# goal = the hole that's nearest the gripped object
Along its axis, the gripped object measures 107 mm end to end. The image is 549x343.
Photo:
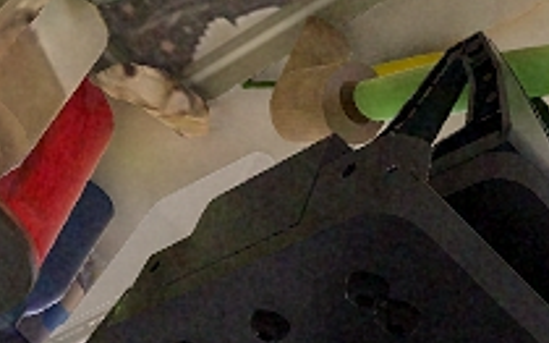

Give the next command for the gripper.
Tilt the gripped object's rear end 3 deg down in the image and 3 deg away from the camera, pivoting on its leading end. Then slide it straight in.
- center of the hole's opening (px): (356, 102)
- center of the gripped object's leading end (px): (365, 102)
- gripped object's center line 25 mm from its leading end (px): (407, 94)
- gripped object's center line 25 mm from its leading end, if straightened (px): (410, 98)
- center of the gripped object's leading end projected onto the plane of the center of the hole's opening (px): (357, 102)
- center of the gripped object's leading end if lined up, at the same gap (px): (364, 102)
